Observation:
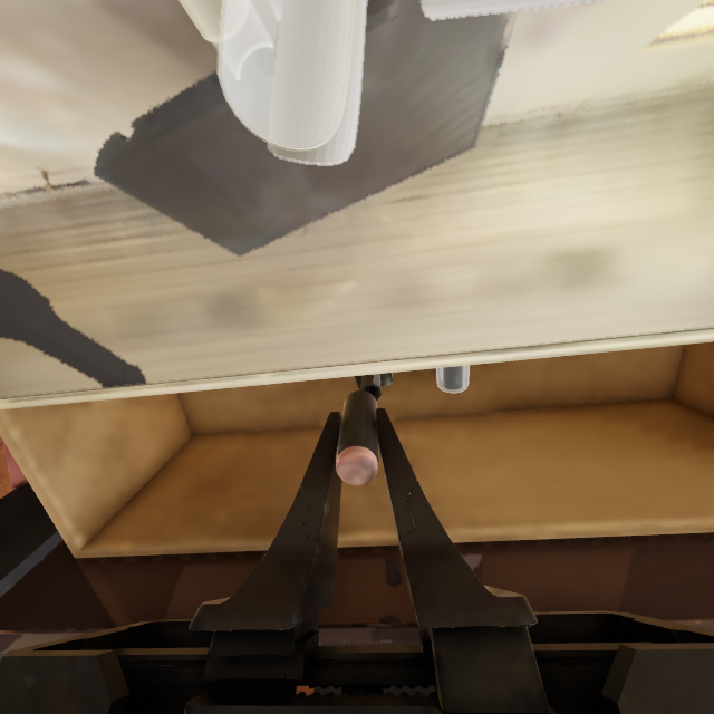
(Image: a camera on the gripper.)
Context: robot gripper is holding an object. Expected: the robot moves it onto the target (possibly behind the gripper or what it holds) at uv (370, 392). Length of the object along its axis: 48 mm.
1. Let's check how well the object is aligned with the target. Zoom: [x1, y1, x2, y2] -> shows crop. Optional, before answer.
[290, 340, 430, 480]
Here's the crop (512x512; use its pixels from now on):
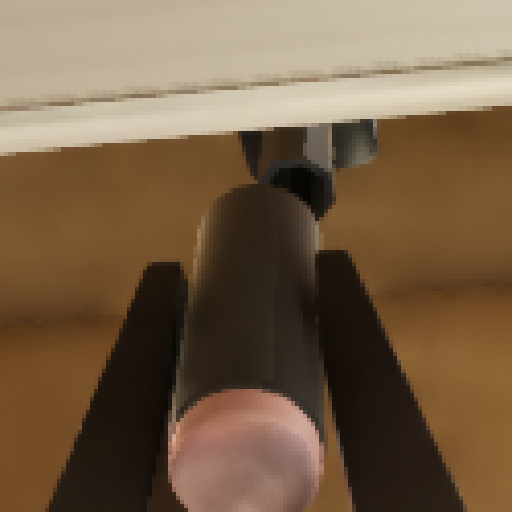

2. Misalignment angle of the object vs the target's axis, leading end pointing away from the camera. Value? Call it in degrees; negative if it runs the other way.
-1

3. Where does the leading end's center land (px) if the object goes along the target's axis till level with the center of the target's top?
(266, 163)

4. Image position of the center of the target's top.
(295, 192)

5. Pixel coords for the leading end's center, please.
(259, 239)

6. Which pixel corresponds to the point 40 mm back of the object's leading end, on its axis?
(247, 430)

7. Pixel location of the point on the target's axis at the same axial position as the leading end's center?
(293, 272)

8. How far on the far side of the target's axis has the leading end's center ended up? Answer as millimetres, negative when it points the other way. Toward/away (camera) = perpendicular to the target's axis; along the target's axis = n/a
-4.9

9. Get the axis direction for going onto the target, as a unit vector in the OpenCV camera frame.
[0.06, -0.33, 0.94]

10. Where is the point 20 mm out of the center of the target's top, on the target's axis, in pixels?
(294, 254)
